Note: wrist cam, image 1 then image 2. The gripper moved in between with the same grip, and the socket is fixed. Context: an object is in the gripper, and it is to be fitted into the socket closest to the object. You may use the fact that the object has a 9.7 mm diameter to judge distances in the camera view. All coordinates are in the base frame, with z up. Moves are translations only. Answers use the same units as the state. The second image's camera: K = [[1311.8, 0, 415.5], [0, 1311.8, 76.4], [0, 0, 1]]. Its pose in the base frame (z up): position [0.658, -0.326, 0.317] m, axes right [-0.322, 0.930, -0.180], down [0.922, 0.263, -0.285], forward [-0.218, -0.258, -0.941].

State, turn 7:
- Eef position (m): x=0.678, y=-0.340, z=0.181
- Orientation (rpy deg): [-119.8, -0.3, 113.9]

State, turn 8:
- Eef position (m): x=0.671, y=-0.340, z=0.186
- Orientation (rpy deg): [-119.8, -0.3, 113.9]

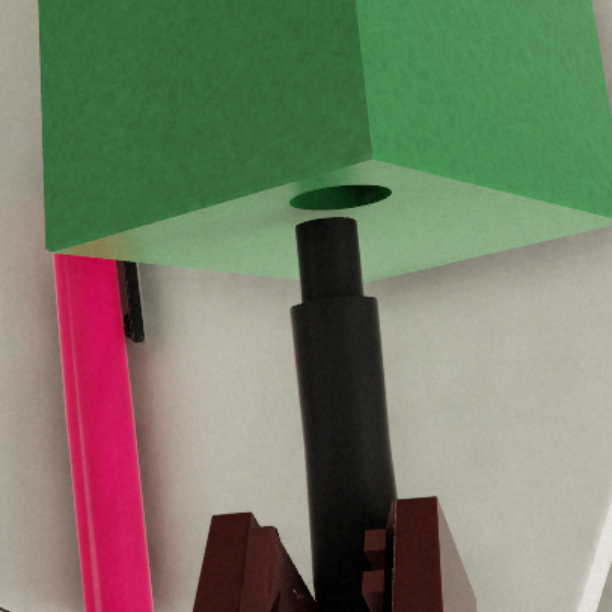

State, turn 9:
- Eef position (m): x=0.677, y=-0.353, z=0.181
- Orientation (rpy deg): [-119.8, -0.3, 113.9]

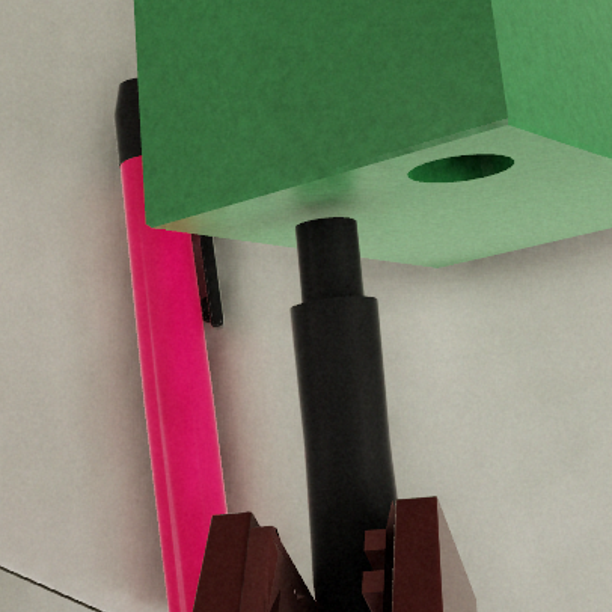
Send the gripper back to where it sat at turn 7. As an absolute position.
x=0.678, y=-0.340, z=0.181
